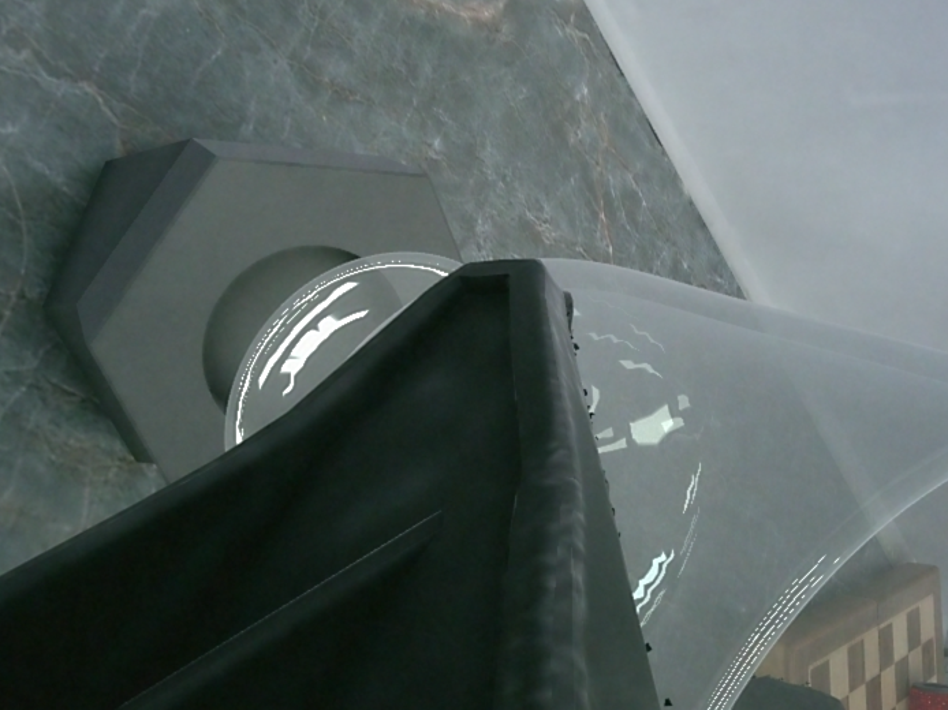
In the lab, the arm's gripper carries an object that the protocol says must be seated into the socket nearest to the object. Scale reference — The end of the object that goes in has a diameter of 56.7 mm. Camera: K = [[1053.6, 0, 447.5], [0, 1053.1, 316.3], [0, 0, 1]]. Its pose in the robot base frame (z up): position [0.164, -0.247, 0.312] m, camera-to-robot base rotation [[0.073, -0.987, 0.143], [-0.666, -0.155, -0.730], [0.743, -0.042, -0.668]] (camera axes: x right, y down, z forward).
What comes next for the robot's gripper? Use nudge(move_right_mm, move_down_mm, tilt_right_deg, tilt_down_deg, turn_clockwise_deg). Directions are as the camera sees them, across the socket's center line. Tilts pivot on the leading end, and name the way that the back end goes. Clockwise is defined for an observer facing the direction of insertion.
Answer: nudge(17.6, 27.5, -3, 4, 0)
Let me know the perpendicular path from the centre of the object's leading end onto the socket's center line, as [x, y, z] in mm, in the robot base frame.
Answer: [-21.0, -24.9, 1.7]
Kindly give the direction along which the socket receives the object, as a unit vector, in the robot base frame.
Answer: [0.36, -0.36, -0.86]
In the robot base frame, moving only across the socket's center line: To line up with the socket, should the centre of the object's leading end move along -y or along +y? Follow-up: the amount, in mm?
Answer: 25 mm -y
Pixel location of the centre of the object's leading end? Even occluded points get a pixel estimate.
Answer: (390,419)
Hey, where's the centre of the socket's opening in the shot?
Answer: (308,348)
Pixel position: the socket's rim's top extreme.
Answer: (304,245)
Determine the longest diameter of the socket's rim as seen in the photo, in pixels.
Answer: 212
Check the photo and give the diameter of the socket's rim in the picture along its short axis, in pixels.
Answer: 194
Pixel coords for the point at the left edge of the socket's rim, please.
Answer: (202,361)
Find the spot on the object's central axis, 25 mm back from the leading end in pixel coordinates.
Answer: (455,466)
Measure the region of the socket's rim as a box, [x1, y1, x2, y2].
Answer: [202, 245, 407, 447]
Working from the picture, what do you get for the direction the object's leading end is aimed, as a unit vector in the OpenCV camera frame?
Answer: [-0.43, -0.19, 0.88]
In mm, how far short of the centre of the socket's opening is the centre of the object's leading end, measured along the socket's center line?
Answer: 124 mm
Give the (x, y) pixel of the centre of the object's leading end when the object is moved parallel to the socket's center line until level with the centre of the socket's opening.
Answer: (241,259)
